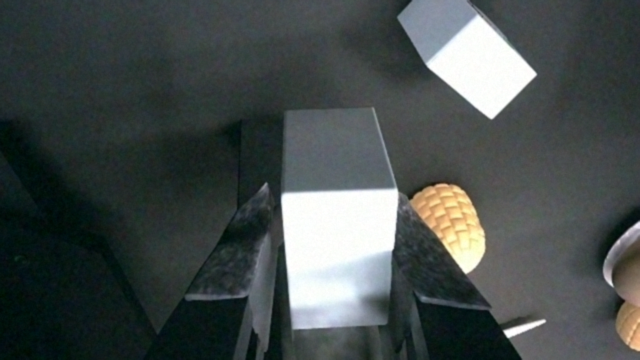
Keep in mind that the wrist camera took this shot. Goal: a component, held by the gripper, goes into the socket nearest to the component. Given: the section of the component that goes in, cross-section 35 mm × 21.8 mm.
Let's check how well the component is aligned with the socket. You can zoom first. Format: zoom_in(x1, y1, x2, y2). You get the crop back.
zoom_in(180, 50, 490, 360)
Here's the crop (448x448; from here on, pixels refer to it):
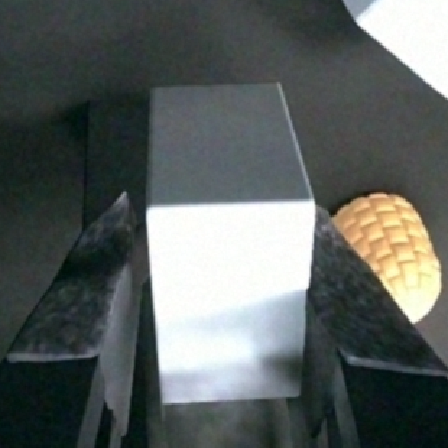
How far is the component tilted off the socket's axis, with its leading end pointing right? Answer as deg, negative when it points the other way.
5
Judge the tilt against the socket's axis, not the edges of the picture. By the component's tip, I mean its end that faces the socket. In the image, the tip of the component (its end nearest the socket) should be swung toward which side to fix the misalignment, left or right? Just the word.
left
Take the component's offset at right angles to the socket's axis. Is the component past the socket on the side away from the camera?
No
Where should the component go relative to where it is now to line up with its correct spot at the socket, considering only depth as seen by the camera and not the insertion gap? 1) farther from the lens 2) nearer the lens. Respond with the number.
1
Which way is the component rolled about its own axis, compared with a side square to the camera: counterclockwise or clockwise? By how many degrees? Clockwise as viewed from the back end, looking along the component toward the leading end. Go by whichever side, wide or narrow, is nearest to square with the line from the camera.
Counterclockwise, 3 deg
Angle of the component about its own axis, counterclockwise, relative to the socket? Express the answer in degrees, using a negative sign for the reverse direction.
-3
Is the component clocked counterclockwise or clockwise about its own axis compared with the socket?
Clockwise
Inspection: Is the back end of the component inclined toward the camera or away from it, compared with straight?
The back end is inclined 8° away from the camera.
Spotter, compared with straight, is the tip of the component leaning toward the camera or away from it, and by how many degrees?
Toward the camera, 8°
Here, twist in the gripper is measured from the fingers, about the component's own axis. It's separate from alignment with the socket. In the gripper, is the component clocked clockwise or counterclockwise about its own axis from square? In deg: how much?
Counterclockwise, 3 deg
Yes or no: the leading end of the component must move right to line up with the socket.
Yes
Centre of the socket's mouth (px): [221, 379]
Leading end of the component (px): [223, 321]
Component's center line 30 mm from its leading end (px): [222, 172]
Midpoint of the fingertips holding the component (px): [222, 225]
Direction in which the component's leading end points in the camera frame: [0.02, 0.83, 0.56]
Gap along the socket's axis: 19.8 mm
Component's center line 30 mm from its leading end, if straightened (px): [238, 190]
